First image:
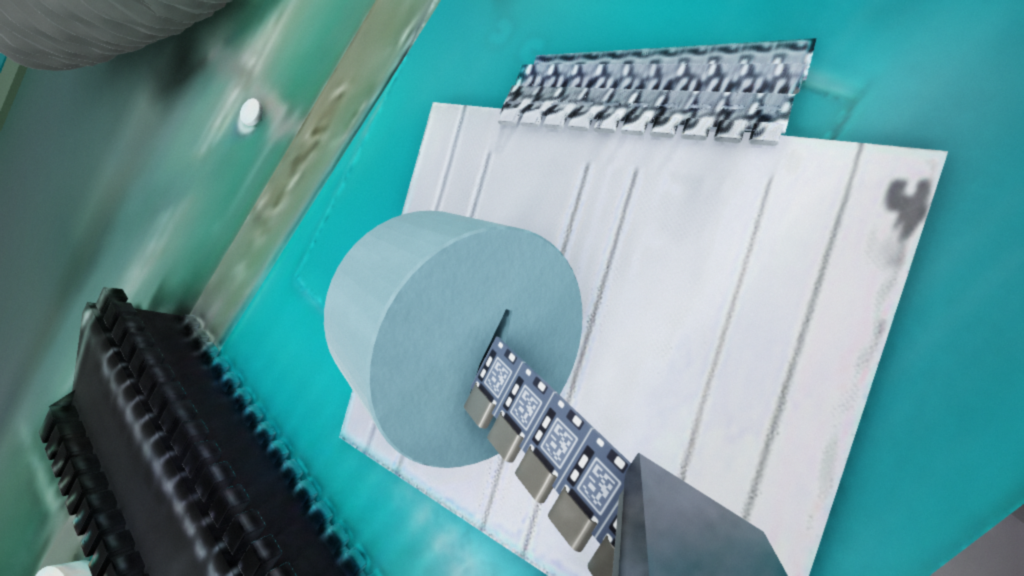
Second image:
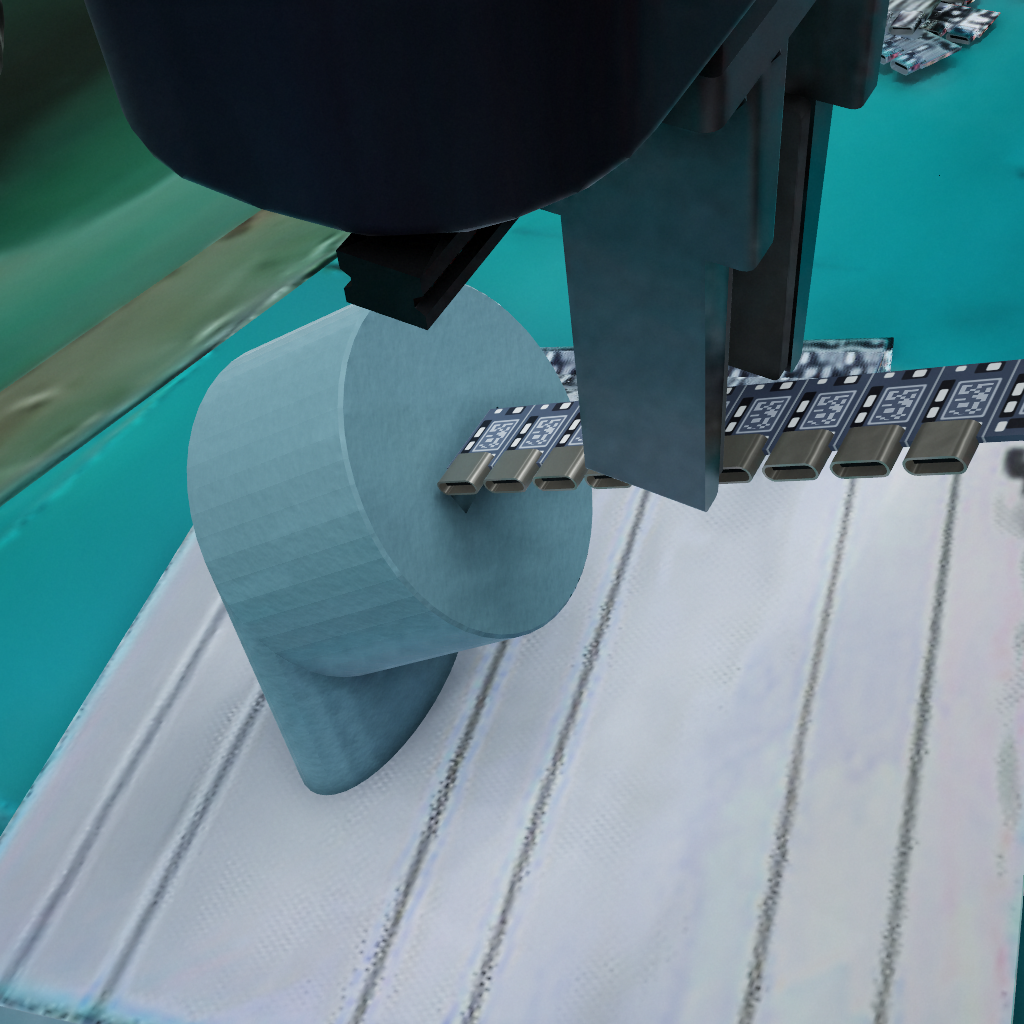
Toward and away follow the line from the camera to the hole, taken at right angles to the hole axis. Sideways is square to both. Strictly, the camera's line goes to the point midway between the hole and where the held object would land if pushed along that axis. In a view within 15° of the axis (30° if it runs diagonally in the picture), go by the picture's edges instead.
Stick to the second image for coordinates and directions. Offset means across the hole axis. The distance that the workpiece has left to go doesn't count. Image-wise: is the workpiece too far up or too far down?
Too far up
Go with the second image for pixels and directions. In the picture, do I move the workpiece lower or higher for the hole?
Move it lower in the picture.
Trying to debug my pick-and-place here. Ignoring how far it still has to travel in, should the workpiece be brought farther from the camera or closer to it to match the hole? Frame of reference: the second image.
Farther
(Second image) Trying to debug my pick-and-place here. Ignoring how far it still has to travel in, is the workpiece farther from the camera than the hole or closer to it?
Closer
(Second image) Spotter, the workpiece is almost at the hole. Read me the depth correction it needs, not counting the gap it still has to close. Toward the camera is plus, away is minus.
-5.8 mm
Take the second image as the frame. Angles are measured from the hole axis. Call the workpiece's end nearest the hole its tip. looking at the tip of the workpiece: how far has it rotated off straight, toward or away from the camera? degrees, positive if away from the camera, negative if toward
+7°
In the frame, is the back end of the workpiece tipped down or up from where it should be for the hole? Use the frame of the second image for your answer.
down
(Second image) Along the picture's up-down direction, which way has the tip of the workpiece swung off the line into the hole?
Upward
